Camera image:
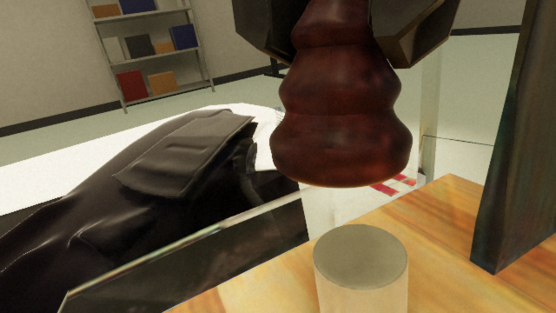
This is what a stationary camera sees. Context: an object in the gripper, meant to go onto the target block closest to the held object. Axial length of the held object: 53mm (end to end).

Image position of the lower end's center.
(337,169)
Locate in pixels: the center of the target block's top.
(358,251)
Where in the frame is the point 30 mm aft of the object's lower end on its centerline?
(337,41)
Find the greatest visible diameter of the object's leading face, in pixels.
124 px
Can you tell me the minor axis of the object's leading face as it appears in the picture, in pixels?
40 px
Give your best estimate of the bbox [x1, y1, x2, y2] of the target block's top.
[312, 222, 408, 289]
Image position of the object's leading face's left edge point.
(278,168)
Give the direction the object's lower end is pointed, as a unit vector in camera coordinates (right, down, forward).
[0.06, 0.96, 0.28]
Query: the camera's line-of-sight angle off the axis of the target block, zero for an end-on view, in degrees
47°
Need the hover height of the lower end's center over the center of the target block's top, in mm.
32.2 mm
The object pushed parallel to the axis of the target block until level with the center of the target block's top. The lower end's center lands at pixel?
(346,265)
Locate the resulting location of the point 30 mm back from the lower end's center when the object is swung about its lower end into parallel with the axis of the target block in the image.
(326,43)
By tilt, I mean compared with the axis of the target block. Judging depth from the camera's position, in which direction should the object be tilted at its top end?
Toward the camera's position
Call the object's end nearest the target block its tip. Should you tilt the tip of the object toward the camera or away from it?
away
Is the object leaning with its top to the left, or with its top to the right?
Top to the right
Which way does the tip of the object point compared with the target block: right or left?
Left
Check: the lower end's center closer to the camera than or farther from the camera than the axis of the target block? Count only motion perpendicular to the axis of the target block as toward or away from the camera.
closer
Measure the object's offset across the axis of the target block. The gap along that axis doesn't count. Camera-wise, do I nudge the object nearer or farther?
farther
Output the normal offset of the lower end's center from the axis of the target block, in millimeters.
7.1 mm
